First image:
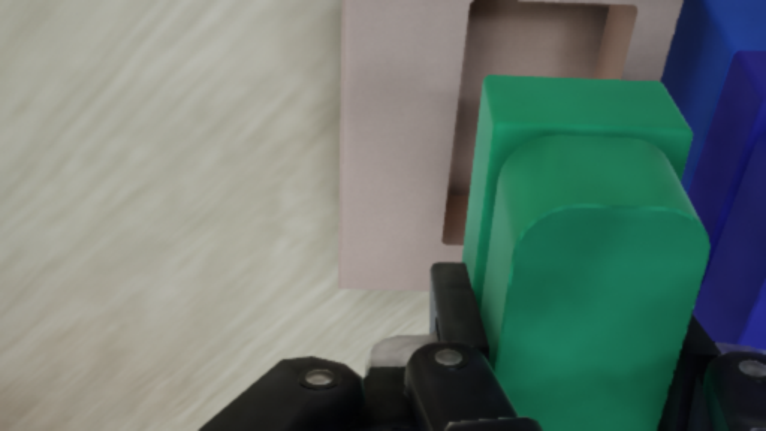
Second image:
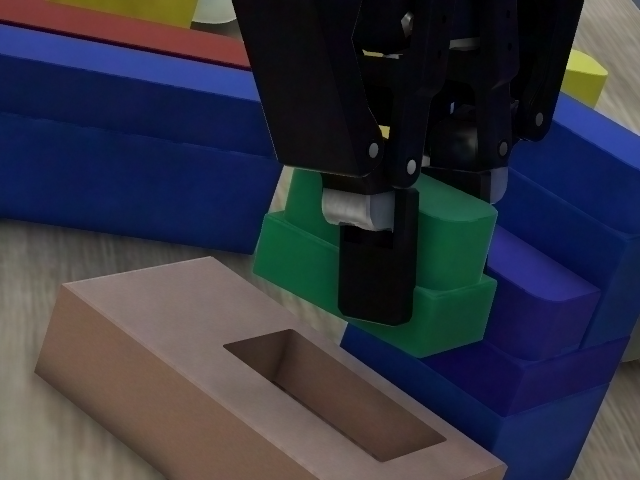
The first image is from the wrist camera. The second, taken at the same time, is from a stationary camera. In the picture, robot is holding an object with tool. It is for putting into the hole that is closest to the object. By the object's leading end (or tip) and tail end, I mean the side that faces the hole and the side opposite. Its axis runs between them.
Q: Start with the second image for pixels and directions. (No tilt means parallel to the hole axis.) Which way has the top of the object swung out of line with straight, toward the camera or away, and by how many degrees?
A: Away from the camera, 3°

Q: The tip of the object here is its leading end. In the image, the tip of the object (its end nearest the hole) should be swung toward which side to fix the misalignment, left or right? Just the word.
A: left

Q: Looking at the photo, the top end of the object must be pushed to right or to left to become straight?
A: right

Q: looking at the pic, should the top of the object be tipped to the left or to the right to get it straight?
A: right
